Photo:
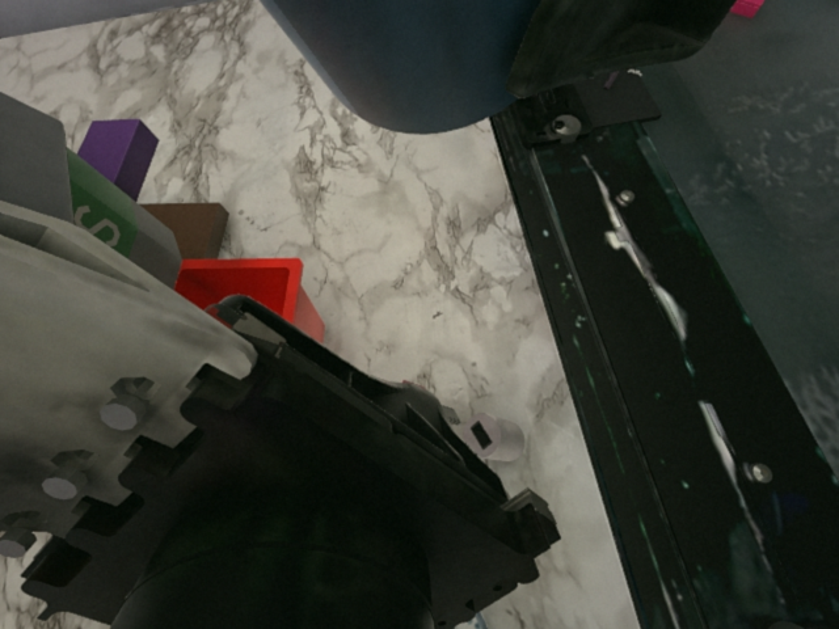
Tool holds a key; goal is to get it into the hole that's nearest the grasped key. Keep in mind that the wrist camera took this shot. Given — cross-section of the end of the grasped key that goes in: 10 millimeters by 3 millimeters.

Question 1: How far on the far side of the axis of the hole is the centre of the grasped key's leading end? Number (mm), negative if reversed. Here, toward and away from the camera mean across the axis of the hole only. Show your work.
Leading end at [457, 417], hole at [480, 435]
Gap along the axis ≈ 33.1 mm
Pushed straight in, it lands at [485, 424]
Its miss has a component of 2.7 px closer to the camera
Scale that way ≈ 1.41 px/mm
Offset = 2.7 / 1.41 = 1.9 mm
So: -1.9
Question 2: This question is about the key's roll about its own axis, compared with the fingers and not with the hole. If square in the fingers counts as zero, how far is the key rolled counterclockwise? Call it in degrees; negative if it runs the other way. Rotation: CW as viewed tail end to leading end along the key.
+1
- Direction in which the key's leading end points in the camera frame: [0.59, 0.35, 0.73]
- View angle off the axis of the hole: 29°
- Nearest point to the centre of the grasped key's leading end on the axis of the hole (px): [452, 429]
